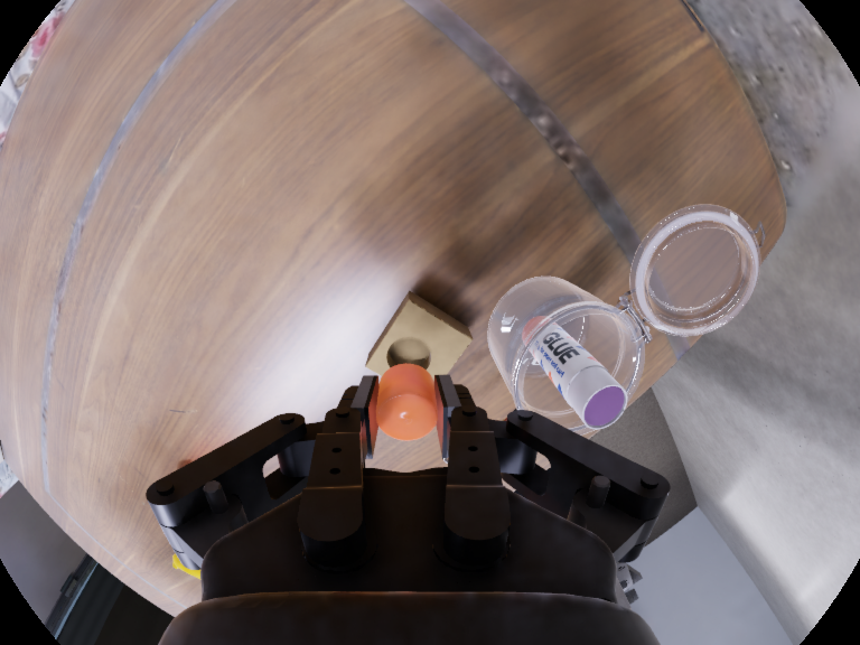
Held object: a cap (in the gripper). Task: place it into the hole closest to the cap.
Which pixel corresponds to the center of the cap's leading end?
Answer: [406, 387]

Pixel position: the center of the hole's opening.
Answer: [408, 357]

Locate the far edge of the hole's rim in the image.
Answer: [408, 377]

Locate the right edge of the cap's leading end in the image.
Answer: [434, 388]

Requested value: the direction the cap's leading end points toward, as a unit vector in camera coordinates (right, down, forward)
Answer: [-0.06, -0.35, 0.93]

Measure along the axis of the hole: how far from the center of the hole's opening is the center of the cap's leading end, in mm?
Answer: 51.5 mm

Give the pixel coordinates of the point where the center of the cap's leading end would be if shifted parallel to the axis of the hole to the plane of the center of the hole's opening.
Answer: [408, 346]

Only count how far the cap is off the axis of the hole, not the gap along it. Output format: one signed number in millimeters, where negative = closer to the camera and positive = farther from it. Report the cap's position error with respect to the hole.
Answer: -8.0

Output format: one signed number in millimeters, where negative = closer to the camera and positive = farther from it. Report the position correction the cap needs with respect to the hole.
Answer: 8.0
